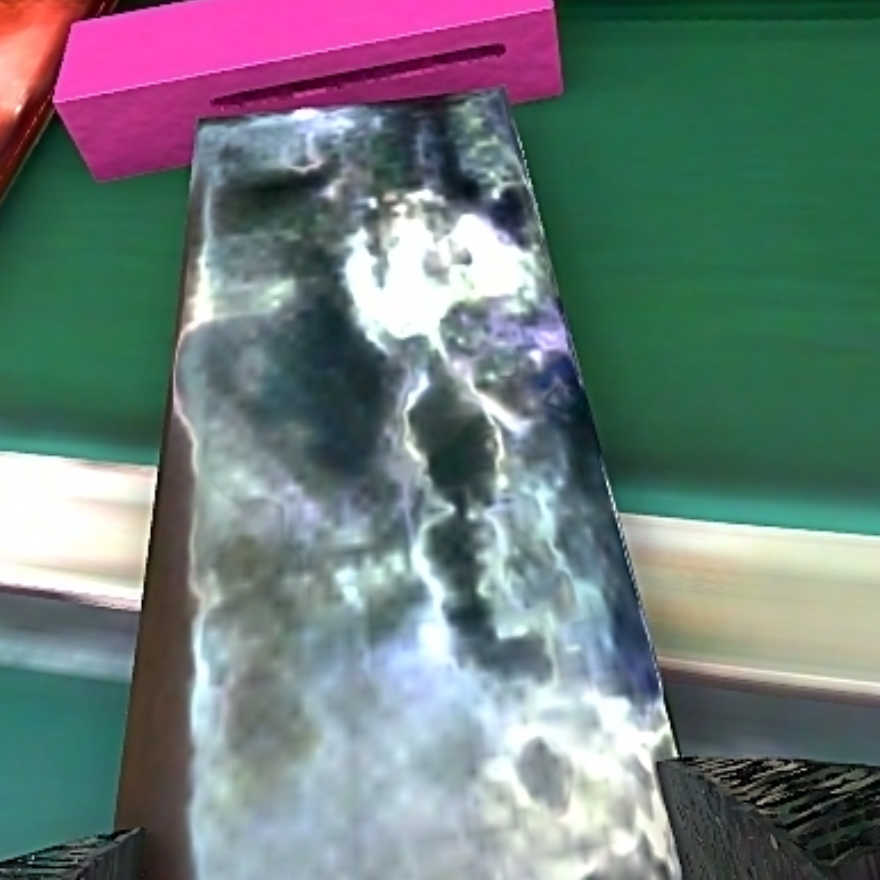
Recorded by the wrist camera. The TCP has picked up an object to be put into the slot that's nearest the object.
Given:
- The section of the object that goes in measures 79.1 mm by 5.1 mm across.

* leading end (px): (352, 103)
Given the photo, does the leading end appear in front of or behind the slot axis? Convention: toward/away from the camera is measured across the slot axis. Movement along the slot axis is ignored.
in front
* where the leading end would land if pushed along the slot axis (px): (350, 73)
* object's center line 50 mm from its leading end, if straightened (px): (364, 264)
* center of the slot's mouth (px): (358, 78)
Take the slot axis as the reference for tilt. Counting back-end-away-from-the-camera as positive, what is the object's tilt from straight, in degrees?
-3 degrees
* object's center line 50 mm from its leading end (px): (363, 256)
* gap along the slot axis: 11.6 mm
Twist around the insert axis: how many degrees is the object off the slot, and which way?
7°, clockwise
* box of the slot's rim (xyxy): [211, 45, 505, 109]
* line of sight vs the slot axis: 43°
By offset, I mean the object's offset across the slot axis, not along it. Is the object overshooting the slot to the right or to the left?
left
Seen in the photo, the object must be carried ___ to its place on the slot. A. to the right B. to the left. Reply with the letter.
A
